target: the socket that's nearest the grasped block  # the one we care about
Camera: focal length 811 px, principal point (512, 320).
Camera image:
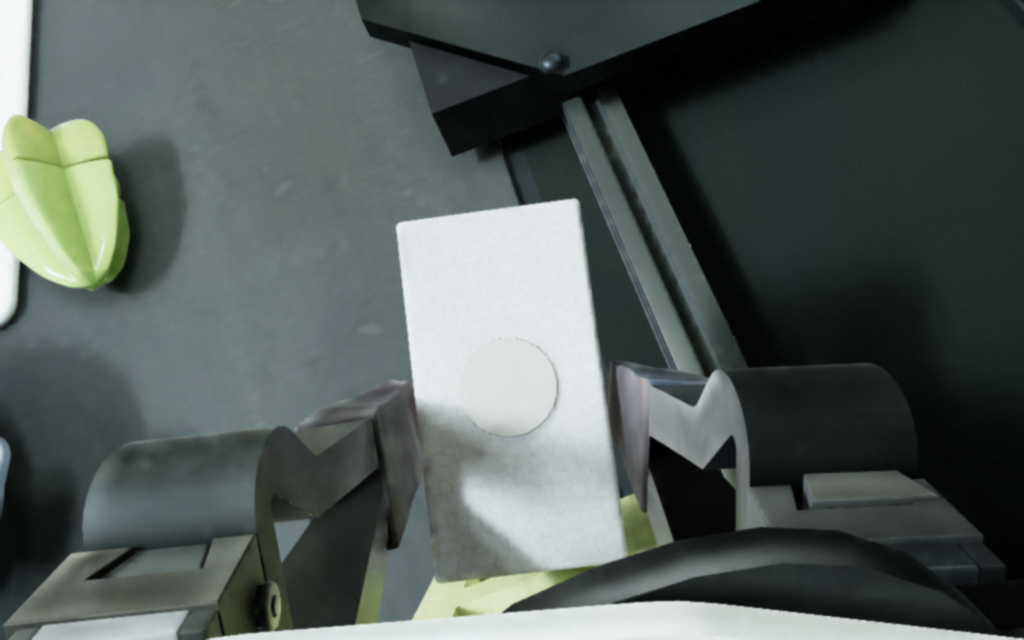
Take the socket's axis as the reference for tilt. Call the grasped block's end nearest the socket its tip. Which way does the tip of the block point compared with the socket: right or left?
Left
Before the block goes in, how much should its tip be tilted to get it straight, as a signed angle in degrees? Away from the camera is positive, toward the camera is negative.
+3°
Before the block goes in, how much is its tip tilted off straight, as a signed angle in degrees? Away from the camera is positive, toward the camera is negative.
-3°
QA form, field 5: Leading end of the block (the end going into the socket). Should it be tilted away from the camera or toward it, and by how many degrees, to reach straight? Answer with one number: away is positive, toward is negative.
3°
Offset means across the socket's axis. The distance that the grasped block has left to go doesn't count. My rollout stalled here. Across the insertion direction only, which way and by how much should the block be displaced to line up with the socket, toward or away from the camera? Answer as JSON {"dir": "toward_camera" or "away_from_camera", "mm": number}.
{"dir": "away_from_camera", "mm": 2.4}
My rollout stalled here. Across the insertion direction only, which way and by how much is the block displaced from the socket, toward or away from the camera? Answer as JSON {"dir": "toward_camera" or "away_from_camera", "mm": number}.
{"dir": "toward_camera", "mm": 2.4}
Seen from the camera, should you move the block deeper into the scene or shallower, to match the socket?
Deeper
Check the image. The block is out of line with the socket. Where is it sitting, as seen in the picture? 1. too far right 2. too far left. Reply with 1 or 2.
1
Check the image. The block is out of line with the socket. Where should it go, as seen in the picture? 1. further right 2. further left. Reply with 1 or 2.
2
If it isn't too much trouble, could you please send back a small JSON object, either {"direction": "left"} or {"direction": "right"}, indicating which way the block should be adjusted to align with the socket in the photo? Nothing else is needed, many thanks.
{"direction": "left"}
